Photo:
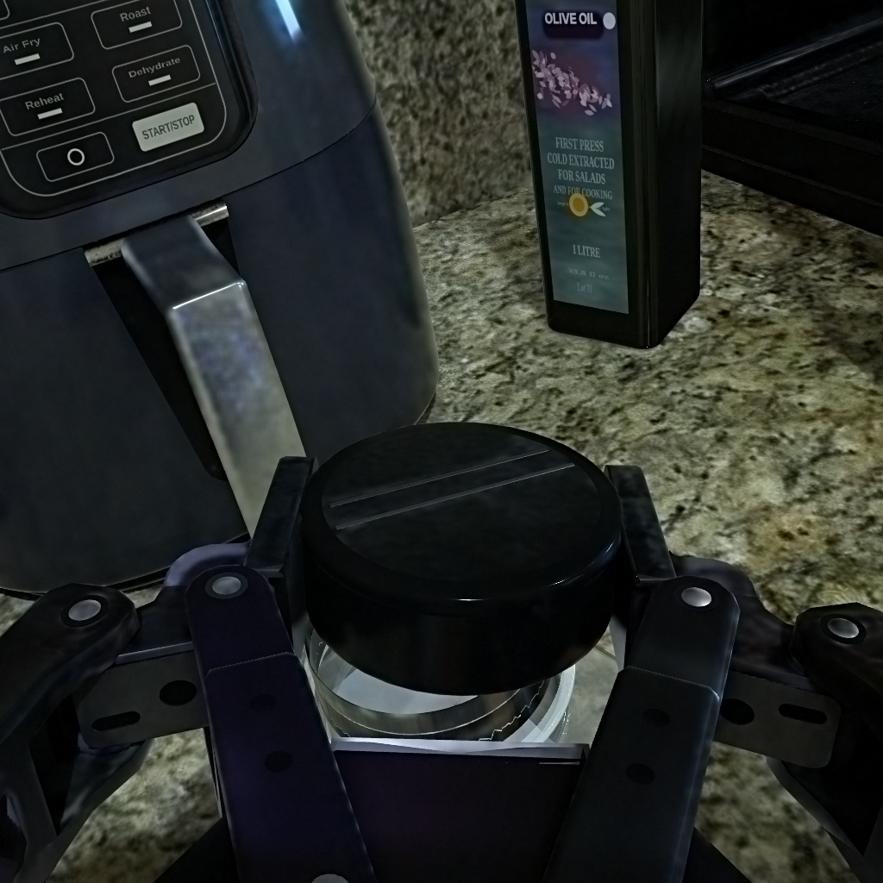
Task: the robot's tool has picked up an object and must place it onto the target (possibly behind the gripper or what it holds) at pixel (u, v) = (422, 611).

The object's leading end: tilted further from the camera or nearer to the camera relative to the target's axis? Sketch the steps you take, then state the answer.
Leading end at (458,586)
10 mm back along its center line: (459,540)
If it were straight, that would be at (450,546)
The difference has a component of 4.3 px further from the camera
At about 3.99 px/mm, that's 4.3 / 3.99 = 1.1 mm
Its back end leans asin(1.1 / 10) = 6° that way, so its leading end points nearer to the camera
Final answer: nearer

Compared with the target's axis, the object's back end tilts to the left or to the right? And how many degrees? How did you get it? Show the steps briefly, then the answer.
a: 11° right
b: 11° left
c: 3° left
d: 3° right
Leading end at (458,586)
10 mm back along its center line: (459,540)
If it were straight, that would be at (450,546)
The difference has a component of 10.8 px to the right
At about 5.77 px/mm, that's 10.8 / 5.77 = 1.9 mm
Its back end leans asin(1.9 / 10) = 11° that way, so its leading end points to the left
Final answer: a

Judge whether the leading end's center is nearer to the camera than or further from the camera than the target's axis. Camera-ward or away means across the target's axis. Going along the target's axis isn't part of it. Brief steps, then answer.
Leading end at (458,586), target at (422,611)
Gap along the axis ≈ 10.3 mm
Pushed straight on, it lands at (466,624)
Its miss has a component of 22.5 px nearer to the camera
Scale that way ≈ 3.99 px/mm
Offset = 22.5 / 3.99 = 5.6 mm
Final answer: nearer

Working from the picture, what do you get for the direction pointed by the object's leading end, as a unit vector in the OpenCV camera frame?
[-0.01, 0.87, 0.49]
